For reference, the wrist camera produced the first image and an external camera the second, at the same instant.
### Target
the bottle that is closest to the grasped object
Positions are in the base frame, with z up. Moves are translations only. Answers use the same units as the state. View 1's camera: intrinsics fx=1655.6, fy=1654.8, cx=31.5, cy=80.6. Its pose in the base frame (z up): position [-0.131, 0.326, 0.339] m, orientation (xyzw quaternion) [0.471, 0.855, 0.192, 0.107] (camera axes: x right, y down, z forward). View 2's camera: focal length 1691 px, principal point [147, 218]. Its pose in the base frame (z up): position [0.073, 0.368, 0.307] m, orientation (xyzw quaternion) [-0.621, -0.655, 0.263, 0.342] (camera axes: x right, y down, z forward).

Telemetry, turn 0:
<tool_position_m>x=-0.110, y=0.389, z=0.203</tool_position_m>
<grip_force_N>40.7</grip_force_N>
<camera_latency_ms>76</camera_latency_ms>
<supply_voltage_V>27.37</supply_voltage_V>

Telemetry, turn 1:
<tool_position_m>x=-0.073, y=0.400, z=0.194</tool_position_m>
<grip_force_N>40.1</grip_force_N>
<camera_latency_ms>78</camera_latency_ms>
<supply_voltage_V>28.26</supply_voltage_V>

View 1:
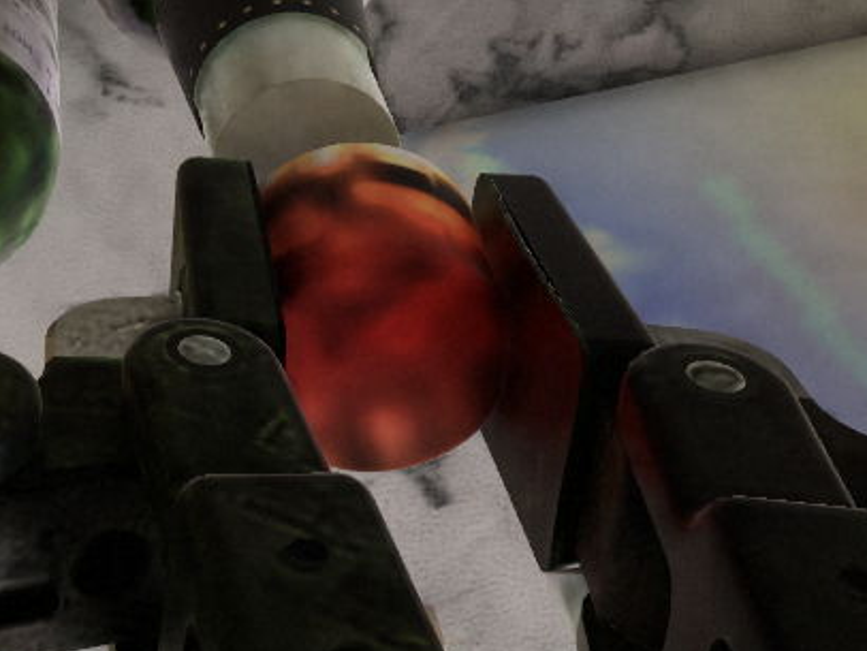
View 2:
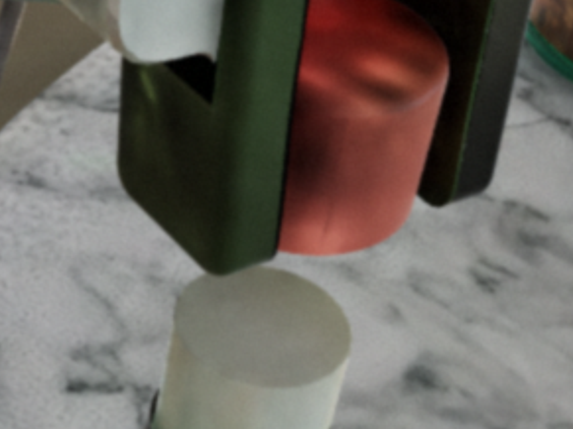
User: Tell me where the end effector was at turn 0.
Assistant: x=-0.110, y=0.389, z=0.203
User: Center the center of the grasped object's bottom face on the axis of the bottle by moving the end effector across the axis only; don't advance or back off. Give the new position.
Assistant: x=-0.072, y=0.399, z=0.194
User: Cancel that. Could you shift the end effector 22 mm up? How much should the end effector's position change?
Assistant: x=0.000, y=0.000, z=0.022
